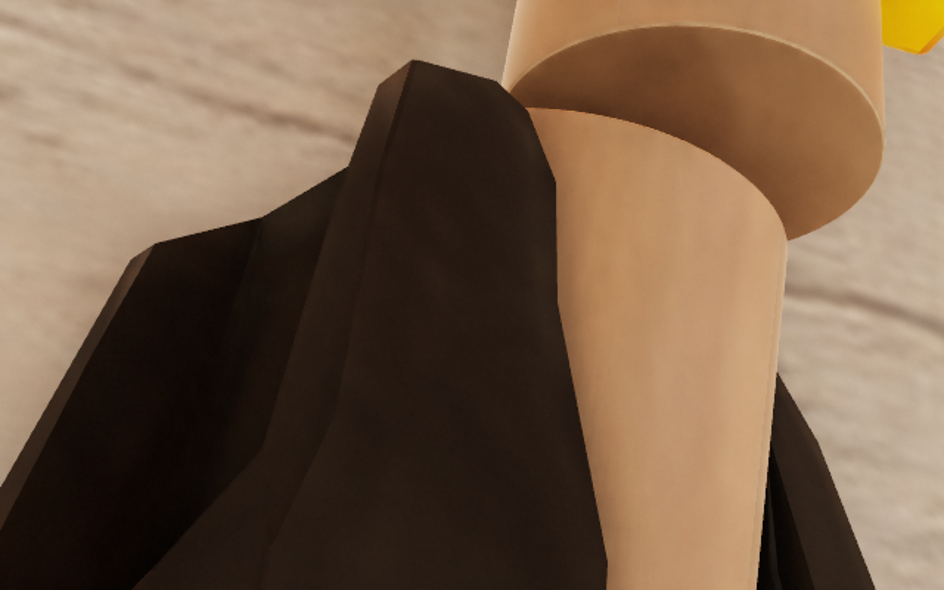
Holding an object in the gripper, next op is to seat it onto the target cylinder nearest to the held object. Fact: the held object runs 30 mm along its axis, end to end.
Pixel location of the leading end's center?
(573, 231)
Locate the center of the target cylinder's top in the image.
(680, 159)
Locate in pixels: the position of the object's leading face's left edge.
(376, 200)
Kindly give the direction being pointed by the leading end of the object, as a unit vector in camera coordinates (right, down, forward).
[0.22, -0.88, 0.41]
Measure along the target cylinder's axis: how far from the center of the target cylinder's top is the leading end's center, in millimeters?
8.9 mm
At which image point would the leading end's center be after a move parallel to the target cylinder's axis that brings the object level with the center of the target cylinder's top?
(589, 129)
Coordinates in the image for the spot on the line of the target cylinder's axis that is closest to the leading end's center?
(670, 261)
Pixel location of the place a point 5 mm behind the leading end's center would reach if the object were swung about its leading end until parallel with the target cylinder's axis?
(563, 293)
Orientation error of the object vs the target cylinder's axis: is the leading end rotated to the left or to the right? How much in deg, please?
right, 3°
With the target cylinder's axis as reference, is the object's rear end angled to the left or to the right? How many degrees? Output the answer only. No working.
left, 3°
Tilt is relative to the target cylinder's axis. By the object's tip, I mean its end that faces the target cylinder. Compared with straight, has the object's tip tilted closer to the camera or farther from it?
Closer to the camera.
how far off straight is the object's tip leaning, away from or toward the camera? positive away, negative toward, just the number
-2°
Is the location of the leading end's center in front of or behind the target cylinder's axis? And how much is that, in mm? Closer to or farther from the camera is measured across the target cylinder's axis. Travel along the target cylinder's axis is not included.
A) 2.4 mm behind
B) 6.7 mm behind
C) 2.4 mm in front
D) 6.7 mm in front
C
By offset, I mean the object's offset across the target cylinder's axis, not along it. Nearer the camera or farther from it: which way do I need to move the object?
Farther from it.
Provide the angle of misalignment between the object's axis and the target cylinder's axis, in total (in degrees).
3°
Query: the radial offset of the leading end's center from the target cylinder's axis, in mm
7.4 mm
